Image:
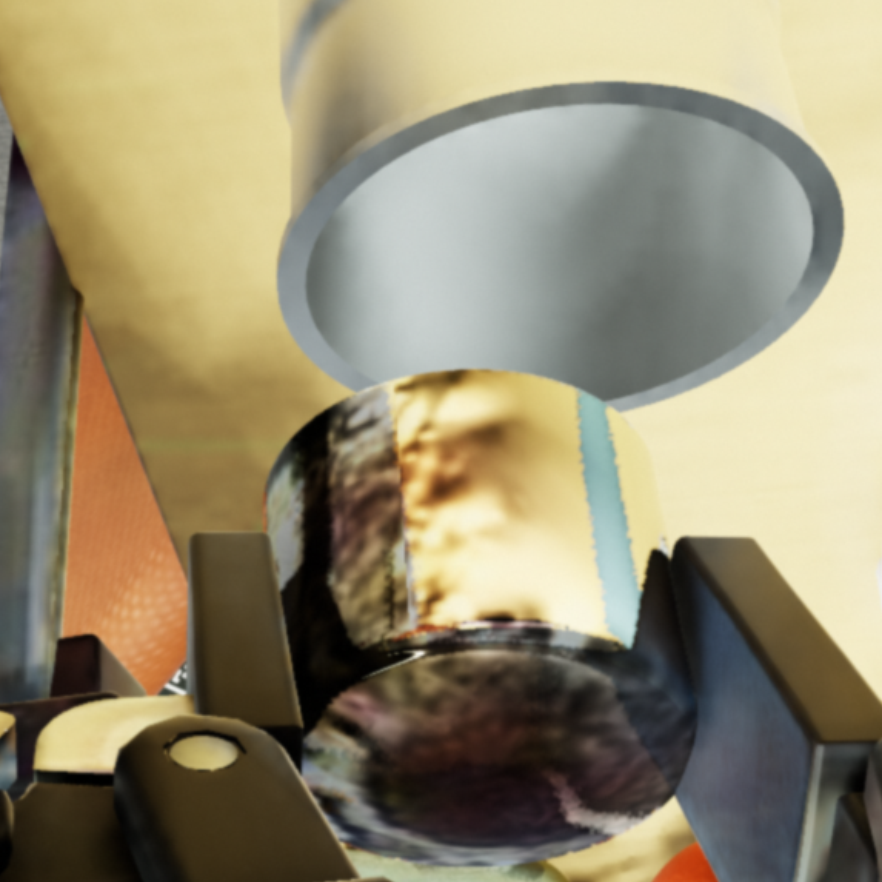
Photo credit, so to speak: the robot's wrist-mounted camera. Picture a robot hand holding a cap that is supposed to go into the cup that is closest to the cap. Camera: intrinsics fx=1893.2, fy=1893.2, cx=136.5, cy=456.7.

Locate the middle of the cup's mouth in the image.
[552, 267]

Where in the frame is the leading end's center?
[457, 498]

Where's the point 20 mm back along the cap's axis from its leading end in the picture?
[471, 667]

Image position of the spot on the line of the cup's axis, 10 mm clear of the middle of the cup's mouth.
[563, 345]

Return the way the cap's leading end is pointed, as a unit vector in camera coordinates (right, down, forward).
[0.05, -0.74, 0.67]

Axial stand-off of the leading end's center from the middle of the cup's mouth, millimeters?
28.1 mm

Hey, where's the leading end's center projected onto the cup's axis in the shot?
[584, 498]

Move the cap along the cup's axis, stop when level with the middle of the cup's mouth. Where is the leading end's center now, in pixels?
[434, 267]

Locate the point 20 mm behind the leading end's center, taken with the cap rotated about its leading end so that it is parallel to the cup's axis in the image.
[475, 687]

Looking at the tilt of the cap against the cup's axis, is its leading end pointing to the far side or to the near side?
far side

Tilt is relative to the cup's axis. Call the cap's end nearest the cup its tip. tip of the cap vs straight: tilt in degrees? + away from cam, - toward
+10°

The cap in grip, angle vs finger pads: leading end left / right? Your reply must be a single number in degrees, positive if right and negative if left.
+2

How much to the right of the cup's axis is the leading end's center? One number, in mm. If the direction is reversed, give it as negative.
-12.0

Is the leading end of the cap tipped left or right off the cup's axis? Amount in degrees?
0 degrees
